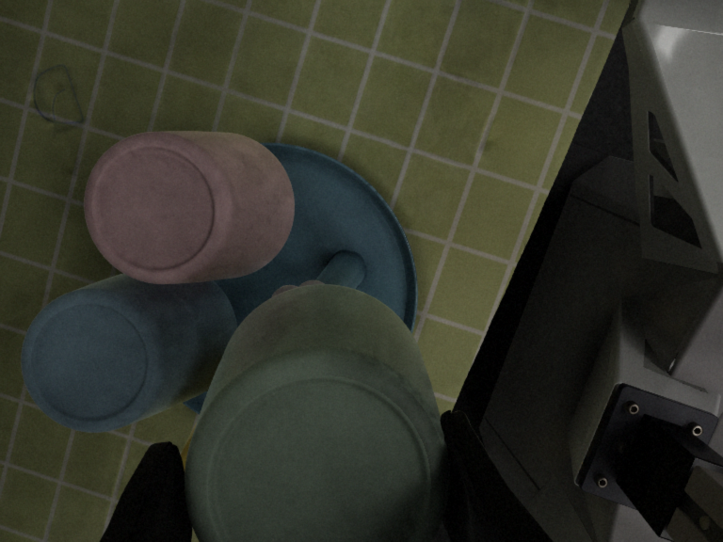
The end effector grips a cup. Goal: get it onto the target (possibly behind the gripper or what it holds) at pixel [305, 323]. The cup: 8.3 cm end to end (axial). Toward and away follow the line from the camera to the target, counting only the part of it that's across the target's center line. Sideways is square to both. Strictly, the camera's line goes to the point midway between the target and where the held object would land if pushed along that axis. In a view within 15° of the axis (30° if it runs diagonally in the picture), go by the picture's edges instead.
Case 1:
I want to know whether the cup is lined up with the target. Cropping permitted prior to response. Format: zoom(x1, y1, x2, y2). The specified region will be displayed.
zoom(170, 112, 600, 542)
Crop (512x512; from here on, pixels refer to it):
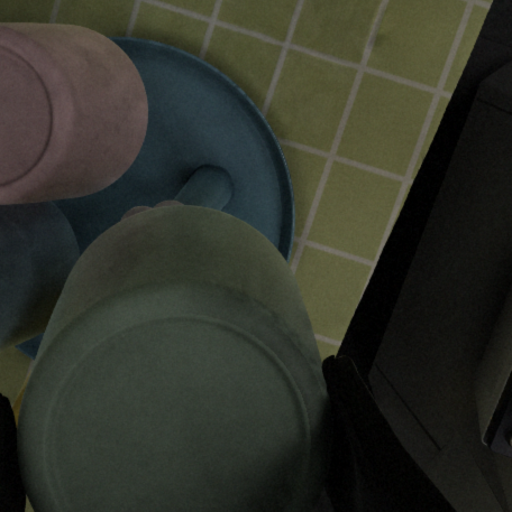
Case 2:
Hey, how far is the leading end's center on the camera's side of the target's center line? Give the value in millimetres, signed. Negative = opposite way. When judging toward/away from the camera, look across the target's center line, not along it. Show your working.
Leading end at [182, 329], target at [160, 251]
Gap along the axis ≈ 11.6 mm
Pushed straight on, it lands at [187, 317]
Its miss has a component of 46.4 px farther from the camera
Scale that way ≈ 3.01 px/mm
Offset = 46.4 / 3.01 = 15.4 mm
=> -15.4
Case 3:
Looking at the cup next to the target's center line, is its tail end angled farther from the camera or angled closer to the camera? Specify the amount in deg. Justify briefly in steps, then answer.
Leading end at [182, 329]
50 mm back along its center line: [179, 384]
If it were straight, that would be at [154, 405]
The difference has a component of 28.3 px closer to the camera
At about 4.17 px/mm, that's 28.3 / 4.17 = 6.8 mm
Its tail end leans asin(6.8 / 50) = 8° that way, so its leading end points farther from the camera
=> Closer, 8°
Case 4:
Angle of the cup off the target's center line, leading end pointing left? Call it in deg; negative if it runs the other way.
3
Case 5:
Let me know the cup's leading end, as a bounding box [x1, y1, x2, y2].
[57, 205, 305, 451]
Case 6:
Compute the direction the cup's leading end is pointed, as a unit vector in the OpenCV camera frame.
[-0.06, -0.03, 1.00]
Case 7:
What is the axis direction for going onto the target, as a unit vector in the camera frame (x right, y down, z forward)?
[0.06, -0.13, 0.99]
